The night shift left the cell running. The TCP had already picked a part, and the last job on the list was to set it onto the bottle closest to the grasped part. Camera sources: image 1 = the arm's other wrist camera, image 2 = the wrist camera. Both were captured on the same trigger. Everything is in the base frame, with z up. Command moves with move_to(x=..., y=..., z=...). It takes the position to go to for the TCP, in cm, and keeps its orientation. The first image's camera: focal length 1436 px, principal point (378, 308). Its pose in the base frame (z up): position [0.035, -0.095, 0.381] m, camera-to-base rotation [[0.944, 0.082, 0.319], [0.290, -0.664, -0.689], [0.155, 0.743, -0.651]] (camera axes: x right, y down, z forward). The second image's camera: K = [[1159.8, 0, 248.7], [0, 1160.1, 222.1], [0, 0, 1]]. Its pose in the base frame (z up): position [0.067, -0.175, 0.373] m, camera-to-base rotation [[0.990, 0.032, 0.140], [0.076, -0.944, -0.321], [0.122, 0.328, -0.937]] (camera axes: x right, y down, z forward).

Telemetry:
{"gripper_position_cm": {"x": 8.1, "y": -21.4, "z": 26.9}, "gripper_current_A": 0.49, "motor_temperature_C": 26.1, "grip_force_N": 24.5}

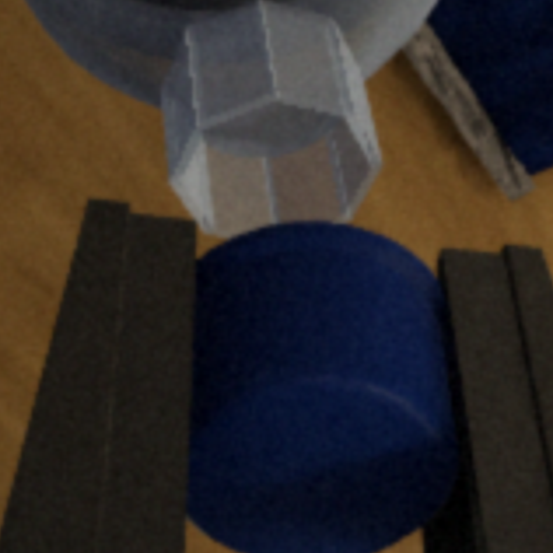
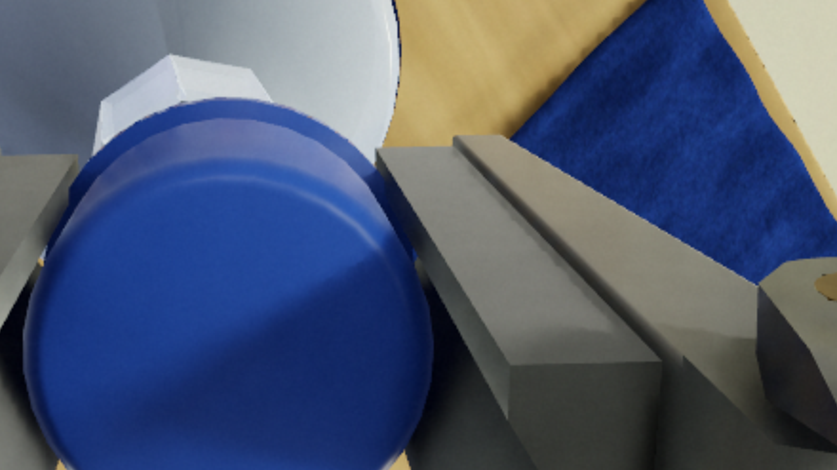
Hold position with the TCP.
move_to(x=8.1, y=-21.4, z=26.9)

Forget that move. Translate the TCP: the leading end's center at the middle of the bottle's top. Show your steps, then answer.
Now at {"x": 8.1, "y": -21.4, "z": 26.9}
Move by {"x": 0.0, "y": -0.2, "z": -3.0}
x: 8.1 + 0.0 = 8.1
y: -21.4 - 0.2 = -21.6
z: 26.9 - 3.0 = 23.9
Answer: move_to(x=8.1, y=-21.6, z=23.9)
